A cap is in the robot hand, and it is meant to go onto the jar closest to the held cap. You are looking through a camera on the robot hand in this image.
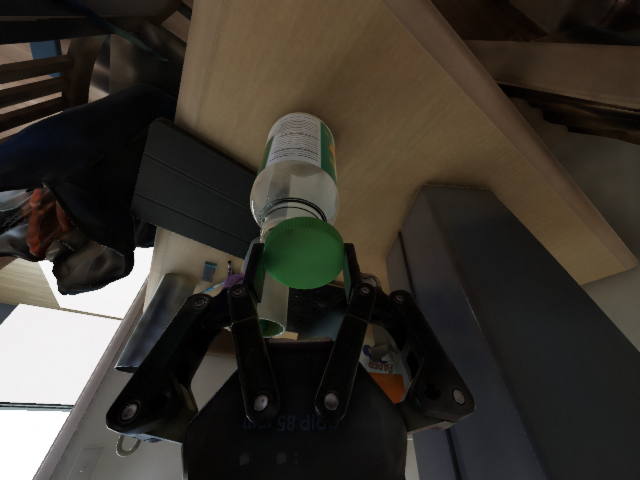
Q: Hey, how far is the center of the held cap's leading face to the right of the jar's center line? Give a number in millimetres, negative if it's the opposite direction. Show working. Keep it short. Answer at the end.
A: Leading end at (304, 251), jar at (291, 244)
Gap along the axis ≈ 8.7 mm
Pushed straight on, it lands at (305, 242)
Its miss has a component of 13.6 px right
Scale that way ≈ 1.29 px/mm
Offset = 13.6 / 1.29 = 10.5 mm
Final answer: 10.5
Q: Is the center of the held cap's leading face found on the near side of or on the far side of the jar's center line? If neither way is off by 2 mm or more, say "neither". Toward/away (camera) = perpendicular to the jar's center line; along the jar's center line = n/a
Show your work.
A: Leading end at (304, 251), jar at (291, 244)
Gap along the axis ≈ 8.7 mm
Pushed straight on, it lands at (305, 242)
Its miss has a component of 3.2 px to the near side
Scale that way ≈ 0.81 px/mm
Offset = 3.2 / 0.81 = 4.0 mm
Final answer: Near side
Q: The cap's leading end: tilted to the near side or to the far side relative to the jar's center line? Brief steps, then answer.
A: Leading end at (304, 251)
10 mm back along its center line: (304, 259)
If it were straight, that would be at (304, 262)
The difference has a component of 2.0 px to the near side
At about 0.8 px/mm, that's 2.0 / 0.8 = 2.5 mm
Its rear end leans asin(2.5 / 10) = 14° that way, so its leading end points to the far side
Final answer: Far side
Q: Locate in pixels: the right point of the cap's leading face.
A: (343, 254)
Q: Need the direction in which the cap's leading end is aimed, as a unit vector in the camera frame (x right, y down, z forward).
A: [-0.03, -0.58, 0.81]
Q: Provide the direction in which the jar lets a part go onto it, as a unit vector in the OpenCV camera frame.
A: [0.00, -0.76, 0.65]
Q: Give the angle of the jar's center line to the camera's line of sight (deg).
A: 51
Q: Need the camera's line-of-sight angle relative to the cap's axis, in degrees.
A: 39
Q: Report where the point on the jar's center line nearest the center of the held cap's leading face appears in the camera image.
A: (290, 253)
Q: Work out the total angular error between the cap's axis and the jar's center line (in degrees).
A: 14
